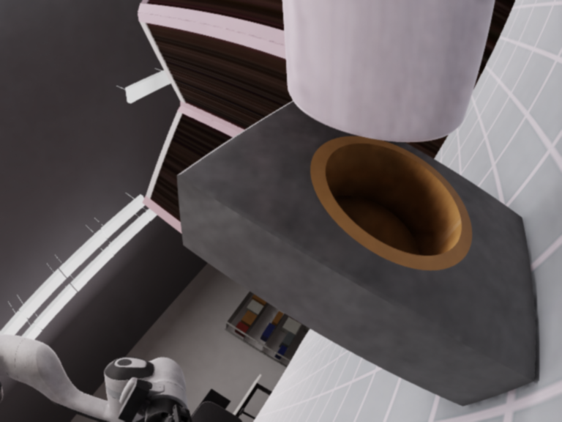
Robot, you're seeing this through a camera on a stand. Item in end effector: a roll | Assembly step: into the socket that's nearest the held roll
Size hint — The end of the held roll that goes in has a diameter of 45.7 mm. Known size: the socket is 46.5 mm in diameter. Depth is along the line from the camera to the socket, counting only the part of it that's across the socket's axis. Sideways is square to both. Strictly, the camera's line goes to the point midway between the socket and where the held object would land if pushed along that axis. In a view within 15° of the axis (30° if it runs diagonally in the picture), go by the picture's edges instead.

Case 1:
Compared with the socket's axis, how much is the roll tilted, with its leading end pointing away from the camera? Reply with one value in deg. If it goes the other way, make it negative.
9.5

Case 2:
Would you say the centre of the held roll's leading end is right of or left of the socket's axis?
Left

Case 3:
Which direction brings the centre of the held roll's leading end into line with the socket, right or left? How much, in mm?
Right, 17 mm

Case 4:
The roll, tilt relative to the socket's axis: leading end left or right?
Right
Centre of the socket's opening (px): (398, 190)
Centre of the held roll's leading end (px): (377, 93)
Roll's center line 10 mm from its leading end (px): (381, 57)
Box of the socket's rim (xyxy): [325, 143, 461, 255]
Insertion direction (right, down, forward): [-0.20, 0.67, 0.72]
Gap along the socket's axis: 24 mm
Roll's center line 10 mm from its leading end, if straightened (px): (390, 58)
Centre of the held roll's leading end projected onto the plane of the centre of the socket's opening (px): (347, 164)
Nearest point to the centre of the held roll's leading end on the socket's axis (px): (437, 123)
